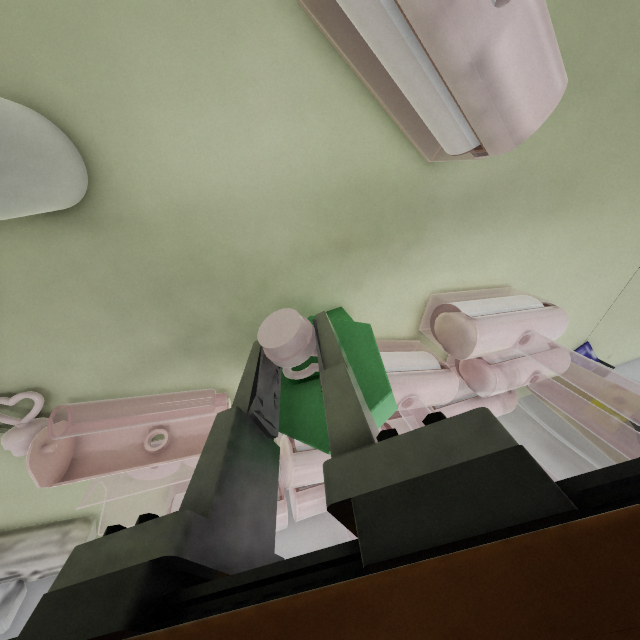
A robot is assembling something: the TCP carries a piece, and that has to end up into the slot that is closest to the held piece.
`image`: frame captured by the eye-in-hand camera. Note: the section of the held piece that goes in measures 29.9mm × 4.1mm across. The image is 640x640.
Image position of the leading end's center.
(317, 372)

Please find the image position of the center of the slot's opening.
(317, 371)

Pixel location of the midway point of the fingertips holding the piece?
(296, 340)

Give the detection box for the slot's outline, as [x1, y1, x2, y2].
[287, 357, 349, 384]

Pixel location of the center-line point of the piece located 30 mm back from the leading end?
(289, 340)

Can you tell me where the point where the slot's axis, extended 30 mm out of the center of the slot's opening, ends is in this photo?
(292, 344)

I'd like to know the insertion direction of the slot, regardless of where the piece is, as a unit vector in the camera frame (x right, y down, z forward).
[0.34, 0.54, 0.77]

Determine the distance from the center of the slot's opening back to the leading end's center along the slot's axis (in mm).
3 mm

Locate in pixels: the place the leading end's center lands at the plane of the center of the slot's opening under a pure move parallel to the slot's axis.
(319, 374)

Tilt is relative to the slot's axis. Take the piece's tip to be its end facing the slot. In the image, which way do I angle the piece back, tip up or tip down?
Tip up

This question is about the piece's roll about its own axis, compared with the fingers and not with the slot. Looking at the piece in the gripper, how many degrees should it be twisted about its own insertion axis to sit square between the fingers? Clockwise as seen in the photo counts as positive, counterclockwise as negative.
-6°

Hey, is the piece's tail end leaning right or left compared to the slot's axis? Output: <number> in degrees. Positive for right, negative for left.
-2
